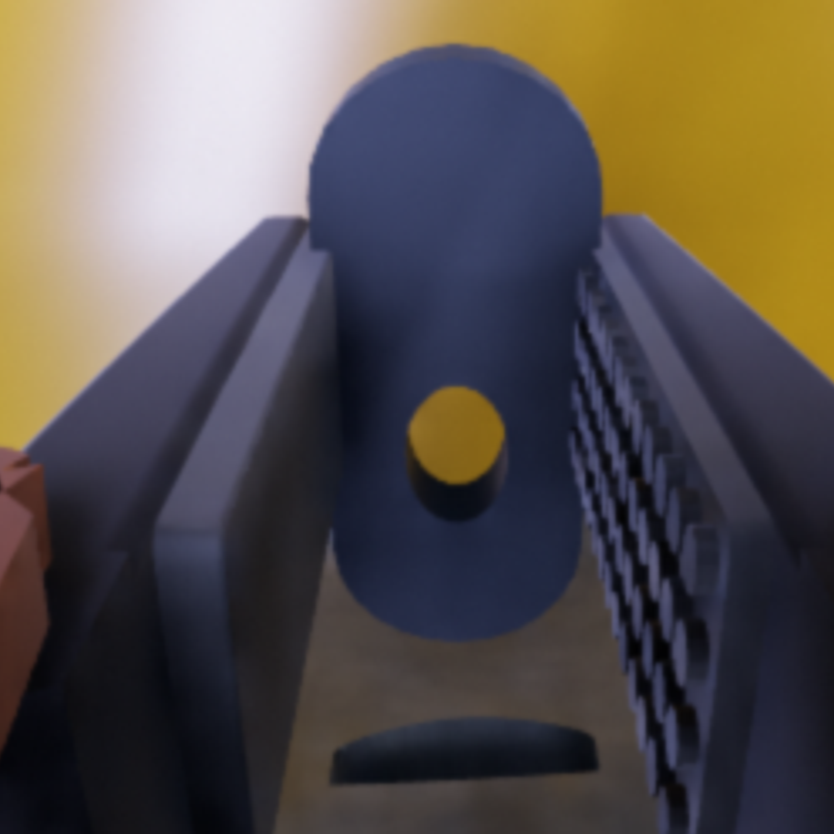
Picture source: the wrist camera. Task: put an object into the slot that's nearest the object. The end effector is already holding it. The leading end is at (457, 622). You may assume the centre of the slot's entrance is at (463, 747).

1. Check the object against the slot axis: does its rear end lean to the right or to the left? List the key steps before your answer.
Leading end at (457, 622)
50 mm back along its center line: (455, 133)
If it were straight, that would be at (417, 114)
The difference has a component of 35.3 px to the right
At about 12.1 px/mm, that's 35.3 / 12.1 = 2.9 mm
Its rear end leans asin(2.9 / 50) = 3° that way, so its leading end points to the left
So: Right
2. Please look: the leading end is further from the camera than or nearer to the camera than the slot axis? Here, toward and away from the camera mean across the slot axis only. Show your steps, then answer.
Leading end at (457, 622), slot at (463, 747)
Gap along the axis ≈ 14.2 mm
Pushed straight in, it lands at (466, 737)
Its miss has a component of 9.8 px further from the camera
Scale that way ≈ 5.51 px/mm
Offset = 9.8 / 5.51 = 1.8 mm
So: Further
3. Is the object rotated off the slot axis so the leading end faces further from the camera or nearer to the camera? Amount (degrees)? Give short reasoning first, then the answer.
If it were straight, the object would be seen about 60° from end-on
It's seen about 50° from end-on
Its rear end leans 60 - 50 = 10° nearer to the camera, so its leading end points further from the camera
So: 10° further
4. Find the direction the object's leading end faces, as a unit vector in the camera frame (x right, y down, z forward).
[0.01, 0.83, 0.55]
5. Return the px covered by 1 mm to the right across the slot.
9.6
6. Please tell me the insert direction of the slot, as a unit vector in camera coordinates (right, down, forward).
[0.07, 0.91, 0.40]
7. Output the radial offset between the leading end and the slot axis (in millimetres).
1.8
